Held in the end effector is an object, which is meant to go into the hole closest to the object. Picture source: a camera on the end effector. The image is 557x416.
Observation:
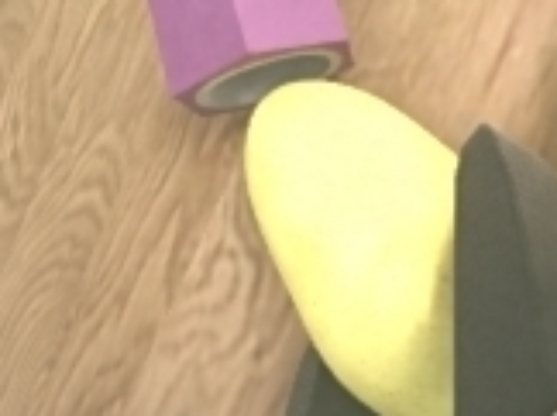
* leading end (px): [270, 97]
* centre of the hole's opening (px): [270, 80]
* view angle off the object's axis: 67°
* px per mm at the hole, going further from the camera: 1.0
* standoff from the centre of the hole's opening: 6.0 mm
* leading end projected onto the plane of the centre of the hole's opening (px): [265, 78]
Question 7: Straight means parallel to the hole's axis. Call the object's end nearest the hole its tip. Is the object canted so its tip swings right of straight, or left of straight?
Left
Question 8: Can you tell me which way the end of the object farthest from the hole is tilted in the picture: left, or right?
Right
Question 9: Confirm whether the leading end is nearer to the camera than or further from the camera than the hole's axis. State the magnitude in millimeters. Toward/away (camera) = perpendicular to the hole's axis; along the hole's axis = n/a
Unclear from this view: somewhere between 12.0 mm nearer and 3.0 mm further. I'd look again from closer, or from another side.
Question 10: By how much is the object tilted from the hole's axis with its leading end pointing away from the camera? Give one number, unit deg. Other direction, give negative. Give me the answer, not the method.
10
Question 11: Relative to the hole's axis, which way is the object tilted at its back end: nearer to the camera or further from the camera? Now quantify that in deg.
10° nearer
